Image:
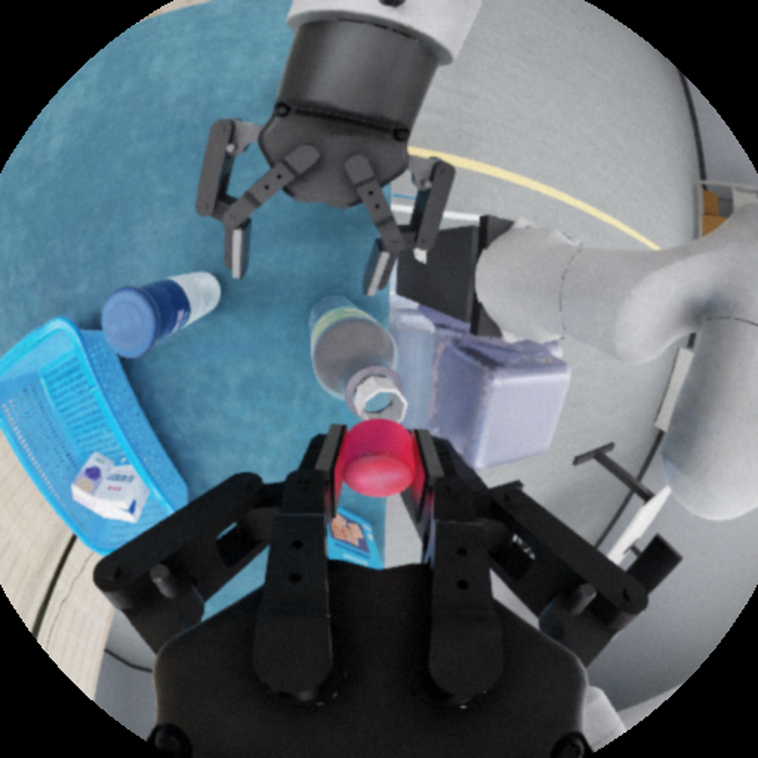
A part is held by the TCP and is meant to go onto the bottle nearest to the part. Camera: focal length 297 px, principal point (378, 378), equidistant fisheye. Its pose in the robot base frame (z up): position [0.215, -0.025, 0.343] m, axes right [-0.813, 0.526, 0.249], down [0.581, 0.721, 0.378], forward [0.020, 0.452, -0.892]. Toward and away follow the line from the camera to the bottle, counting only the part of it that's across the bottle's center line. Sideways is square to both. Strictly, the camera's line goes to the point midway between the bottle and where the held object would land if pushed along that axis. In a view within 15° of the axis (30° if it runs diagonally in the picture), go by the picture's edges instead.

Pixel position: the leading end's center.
(378, 444)
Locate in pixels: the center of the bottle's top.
(384, 410)
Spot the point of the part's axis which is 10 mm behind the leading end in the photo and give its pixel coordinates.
(378, 460)
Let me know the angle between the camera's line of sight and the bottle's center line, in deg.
33
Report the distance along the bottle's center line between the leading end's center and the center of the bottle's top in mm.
17.7 mm
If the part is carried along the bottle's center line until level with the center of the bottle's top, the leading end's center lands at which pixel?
(369, 424)
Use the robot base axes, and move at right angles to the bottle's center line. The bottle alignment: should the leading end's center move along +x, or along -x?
-x
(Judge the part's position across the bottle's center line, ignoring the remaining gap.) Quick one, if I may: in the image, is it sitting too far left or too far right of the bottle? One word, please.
left
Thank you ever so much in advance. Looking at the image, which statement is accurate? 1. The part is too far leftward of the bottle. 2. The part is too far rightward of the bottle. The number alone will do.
1
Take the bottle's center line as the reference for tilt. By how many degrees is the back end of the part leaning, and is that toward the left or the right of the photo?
17°, toward the left.
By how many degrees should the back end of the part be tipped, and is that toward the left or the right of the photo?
17°, toward the right.
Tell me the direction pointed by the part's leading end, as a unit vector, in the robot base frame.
[-0.30, 0.01, -0.95]
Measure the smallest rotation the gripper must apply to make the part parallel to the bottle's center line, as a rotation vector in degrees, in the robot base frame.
[-1, -17, 0]
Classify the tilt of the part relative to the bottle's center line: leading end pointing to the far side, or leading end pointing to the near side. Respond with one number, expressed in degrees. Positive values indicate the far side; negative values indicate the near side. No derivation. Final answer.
-3
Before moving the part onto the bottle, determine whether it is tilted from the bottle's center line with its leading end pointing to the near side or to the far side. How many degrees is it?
3° to the near side
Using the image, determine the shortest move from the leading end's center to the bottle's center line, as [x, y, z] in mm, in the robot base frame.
[-9.8, -1.7, 0.0]
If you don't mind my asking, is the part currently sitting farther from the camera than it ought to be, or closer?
farther
